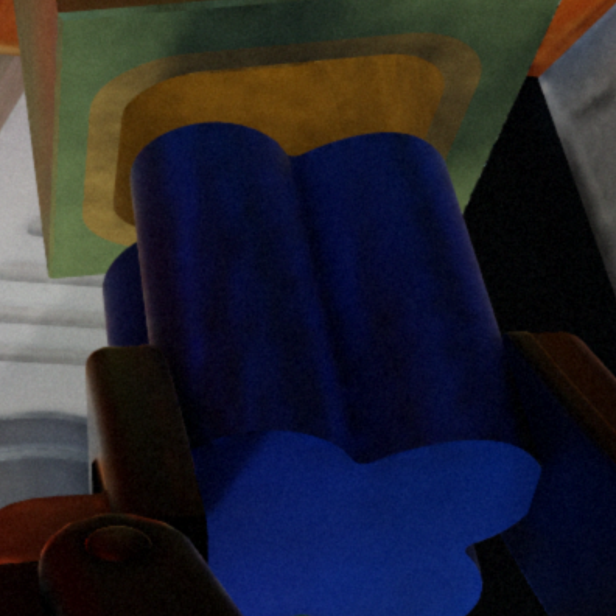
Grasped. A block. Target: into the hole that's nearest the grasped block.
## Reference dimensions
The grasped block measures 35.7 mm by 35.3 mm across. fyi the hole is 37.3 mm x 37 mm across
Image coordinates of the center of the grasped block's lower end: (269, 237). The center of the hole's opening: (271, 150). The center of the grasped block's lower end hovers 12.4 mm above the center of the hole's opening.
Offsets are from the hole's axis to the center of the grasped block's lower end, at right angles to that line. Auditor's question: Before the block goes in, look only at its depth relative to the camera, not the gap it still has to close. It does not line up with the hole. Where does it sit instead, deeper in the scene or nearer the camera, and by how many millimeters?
Nearer the camera, 2.4 mm

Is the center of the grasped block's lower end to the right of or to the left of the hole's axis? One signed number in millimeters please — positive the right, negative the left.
-2.4

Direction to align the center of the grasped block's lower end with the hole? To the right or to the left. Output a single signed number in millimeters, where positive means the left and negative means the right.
-2.4

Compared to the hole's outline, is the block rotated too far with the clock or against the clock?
with

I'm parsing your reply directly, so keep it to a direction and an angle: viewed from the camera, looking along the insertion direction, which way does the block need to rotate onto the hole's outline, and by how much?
counterclockwise 8°

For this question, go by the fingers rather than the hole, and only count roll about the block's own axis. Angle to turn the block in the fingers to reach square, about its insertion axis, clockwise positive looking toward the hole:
-9°

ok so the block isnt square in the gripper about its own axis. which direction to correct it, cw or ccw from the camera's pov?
ccw

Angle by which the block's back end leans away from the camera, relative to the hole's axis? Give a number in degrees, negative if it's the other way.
-14

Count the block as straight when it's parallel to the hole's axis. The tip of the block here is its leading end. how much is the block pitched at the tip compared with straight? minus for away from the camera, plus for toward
-14°
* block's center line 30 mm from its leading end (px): (313, 460)
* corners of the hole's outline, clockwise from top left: (125, 76), (460, 48), (395, 213), (109, 238)
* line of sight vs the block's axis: 49 degrees
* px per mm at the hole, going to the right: 8.5
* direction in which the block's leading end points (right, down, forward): [0.00, -0.67, 0.74]
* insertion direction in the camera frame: [-0.08, -0.82, 0.56]
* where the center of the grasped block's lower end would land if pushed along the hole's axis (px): (249, 144)
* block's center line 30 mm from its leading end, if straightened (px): (323, 492)
